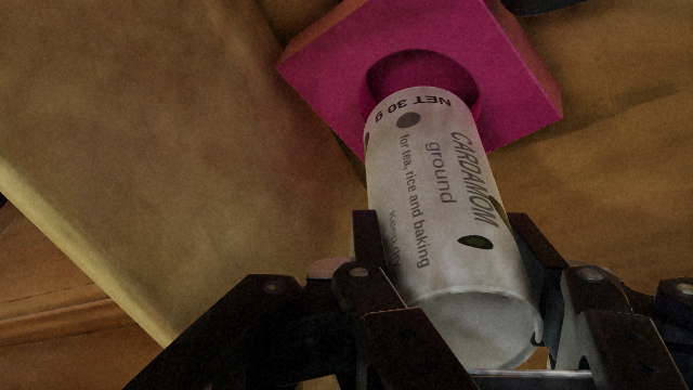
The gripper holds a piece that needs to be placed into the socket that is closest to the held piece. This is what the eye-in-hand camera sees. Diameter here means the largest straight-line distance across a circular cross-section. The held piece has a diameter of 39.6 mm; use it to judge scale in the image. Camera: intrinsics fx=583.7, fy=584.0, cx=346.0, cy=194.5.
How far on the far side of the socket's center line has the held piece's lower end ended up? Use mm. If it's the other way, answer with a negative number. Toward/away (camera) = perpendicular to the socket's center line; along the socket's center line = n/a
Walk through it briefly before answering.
Leading end at [418, 133], socket at [417, 104]
Gap along the axis ≈ 9.5 mm
Pushed straight in, it lands at [421, 117]
Its miss has a component of 12.6 px further from the camera
Scale that way ≈ 2.25 px/mm
Offset = 12.6 / 2.25 = 5.6 mm
So: 5.6
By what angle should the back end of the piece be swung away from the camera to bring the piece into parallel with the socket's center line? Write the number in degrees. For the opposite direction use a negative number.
5
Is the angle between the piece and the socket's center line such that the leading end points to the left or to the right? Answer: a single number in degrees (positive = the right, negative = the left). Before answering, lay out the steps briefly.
Leading end at [418, 133]
50 mm back along its center line: [438, 229]
If it were straight, that would be at [397, 234]
The difference has a component of 38.2 px to the right
At about 3.4 px/mm, that's 38.2 / 3.4 = 11.2 mm
Its back end leans asin(11.2 / 50) = 13° that way, so its leading end points to the left
So: -13
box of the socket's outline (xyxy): [357, 49, 480, 152]
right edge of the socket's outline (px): [479, 115]
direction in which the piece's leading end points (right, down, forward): [-0.02, -0.65, 0.76]
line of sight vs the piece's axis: 35 degrees
